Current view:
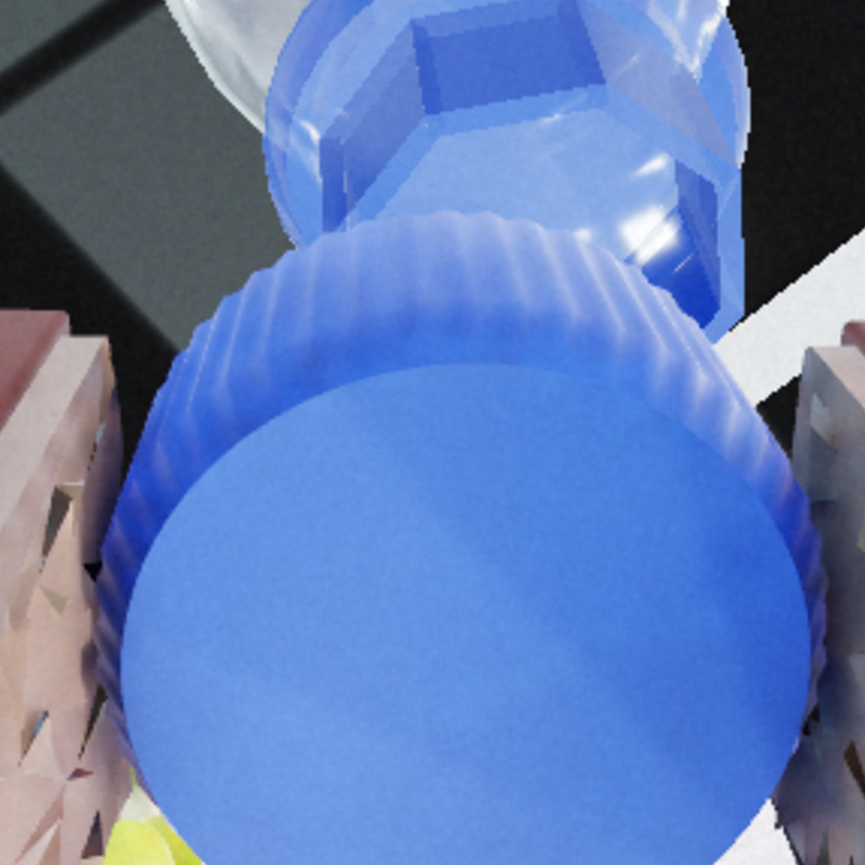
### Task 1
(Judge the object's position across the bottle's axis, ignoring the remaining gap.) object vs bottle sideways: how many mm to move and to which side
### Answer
7 mm, right

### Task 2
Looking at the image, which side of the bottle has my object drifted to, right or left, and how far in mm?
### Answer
Left, 7 mm

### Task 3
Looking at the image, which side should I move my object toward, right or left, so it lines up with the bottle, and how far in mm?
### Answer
Right, 7 mm

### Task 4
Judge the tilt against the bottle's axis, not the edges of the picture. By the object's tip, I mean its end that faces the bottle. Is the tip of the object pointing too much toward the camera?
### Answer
No

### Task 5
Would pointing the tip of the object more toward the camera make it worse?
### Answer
No

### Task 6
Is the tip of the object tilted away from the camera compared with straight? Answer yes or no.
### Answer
yes

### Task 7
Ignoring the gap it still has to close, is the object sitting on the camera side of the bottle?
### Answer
No

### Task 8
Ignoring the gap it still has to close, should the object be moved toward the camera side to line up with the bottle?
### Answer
Yes

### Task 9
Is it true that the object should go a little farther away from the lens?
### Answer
No
